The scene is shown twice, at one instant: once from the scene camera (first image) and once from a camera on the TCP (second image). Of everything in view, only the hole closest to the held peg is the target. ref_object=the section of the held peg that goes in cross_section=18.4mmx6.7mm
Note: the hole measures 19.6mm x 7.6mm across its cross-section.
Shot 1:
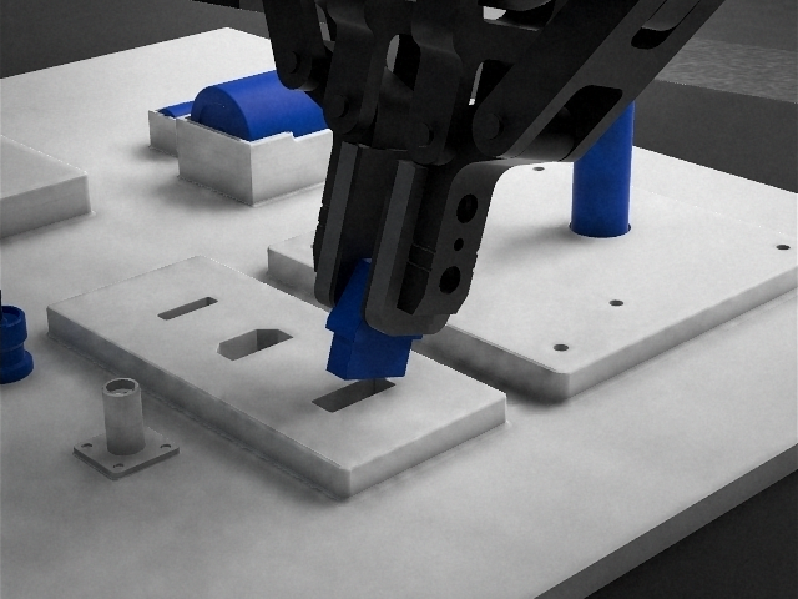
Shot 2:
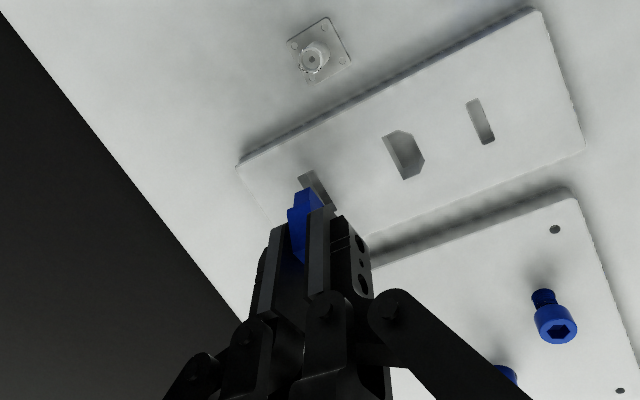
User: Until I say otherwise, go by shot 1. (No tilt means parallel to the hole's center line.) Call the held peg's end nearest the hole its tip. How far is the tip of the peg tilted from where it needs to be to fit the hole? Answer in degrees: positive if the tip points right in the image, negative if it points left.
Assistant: -13°
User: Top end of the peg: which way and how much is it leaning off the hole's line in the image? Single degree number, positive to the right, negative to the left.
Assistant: 13°
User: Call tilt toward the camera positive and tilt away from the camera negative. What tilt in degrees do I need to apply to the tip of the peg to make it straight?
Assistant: -10°
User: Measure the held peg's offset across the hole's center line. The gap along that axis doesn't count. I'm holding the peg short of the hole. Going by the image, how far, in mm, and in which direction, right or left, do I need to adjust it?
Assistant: 2.8 mm, left
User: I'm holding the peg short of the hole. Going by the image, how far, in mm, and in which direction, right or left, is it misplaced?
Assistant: 2.8 mm, right
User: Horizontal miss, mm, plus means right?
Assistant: 2.8 mm
